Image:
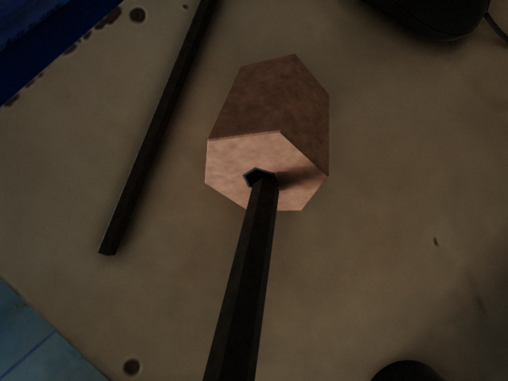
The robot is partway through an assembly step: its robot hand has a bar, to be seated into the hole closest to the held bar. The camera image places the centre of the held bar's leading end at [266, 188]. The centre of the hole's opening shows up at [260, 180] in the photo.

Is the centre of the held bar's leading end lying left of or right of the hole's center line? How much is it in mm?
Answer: right, 2.6 mm

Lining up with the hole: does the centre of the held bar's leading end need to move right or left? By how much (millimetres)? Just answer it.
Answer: left, 2.6 mm

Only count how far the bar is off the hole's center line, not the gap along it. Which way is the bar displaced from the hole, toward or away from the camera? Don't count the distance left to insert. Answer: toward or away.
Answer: away

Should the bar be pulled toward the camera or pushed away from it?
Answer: pulled

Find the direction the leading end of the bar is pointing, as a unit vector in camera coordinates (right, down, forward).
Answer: [0.17, -0.68, 0.72]

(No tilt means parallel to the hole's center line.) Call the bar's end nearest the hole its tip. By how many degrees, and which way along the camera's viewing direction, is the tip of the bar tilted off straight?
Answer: 10° away from the camera

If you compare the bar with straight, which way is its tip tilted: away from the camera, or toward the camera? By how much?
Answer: Away from the camera, 10 degrees

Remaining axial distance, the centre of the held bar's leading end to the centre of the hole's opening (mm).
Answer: 1.9 mm

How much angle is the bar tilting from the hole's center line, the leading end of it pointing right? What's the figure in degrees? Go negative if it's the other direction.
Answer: 0

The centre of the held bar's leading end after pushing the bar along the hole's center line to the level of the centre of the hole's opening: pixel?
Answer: [266, 183]
